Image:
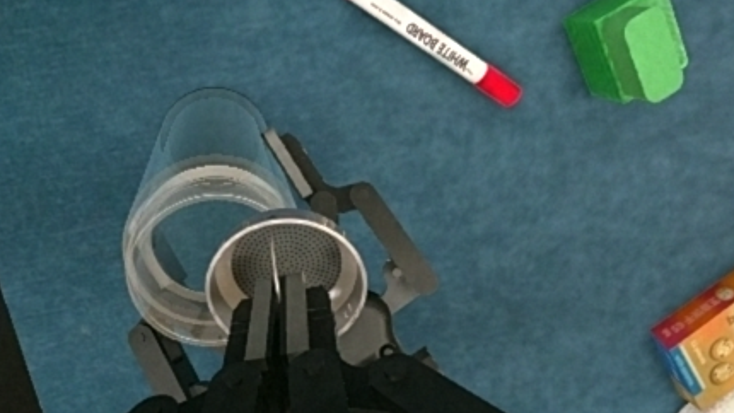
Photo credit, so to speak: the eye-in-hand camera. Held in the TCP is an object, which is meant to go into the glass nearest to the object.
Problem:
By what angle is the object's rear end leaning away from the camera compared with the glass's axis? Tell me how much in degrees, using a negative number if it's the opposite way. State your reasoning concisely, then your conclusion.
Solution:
Leading end at (286, 264)
10 mm back along its center line: (287, 281)
If it were straight, that would be at (290, 278)
The difference has a component of 2.6 px away from the camera
At about 2.76 px/mm, that's 2.6 / 2.76 = 0.9 mm
Its rear end leans asin(0.9 / 10) = 5° that way, so its leading end points towards the camera
=> 5
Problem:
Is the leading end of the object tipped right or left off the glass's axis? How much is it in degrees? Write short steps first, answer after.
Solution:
Leading end at (286, 264)
10 mm back along its center line: (287, 281)
If it were straight, that would be at (290, 278)
The difference has a component of 4.0 px left
At about 3.11 px/mm, that's 4.0 / 3.11 = 1.3 mm
Its rear end leans asin(1.3 / 10) = 7° that way, so its leading end points right
=> Right, 7°
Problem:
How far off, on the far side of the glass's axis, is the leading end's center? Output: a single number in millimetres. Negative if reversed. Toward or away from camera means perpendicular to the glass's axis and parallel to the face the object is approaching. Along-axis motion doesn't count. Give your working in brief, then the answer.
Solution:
Leading end at (286, 264), glass at (216, 272)
Gap along the axis ≈ 12.9 mm
Pushed straight in, it lands at (282, 247)
Its miss has a component of 14.3 px towards the camera
Scale that way ≈ 2.51 px/mm
Offset = 14.3 / 2.51 = 5.7 mm
=> -5.7
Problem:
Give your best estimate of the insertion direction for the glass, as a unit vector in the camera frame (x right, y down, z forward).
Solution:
[-0.19, -0.28, 0.94]
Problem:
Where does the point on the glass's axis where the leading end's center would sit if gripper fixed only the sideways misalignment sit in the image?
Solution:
(216, 291)
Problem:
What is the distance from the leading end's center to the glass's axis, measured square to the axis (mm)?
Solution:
25.2 mm
